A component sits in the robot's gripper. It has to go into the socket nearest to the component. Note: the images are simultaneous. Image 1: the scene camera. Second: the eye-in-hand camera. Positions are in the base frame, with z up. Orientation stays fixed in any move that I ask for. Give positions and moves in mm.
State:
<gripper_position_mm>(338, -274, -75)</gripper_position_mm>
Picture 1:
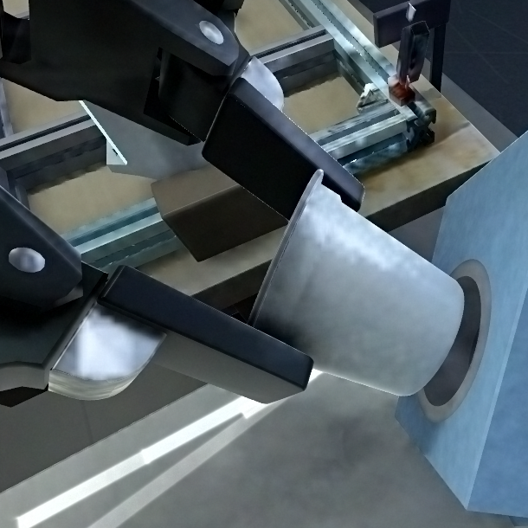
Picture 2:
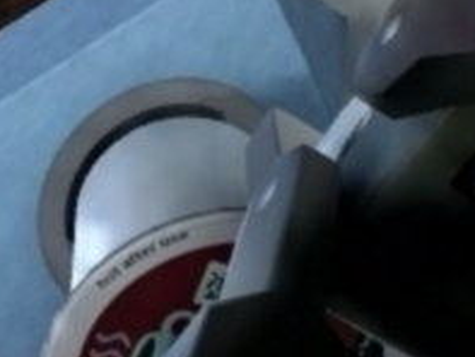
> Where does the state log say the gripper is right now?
(338, -274, -75)
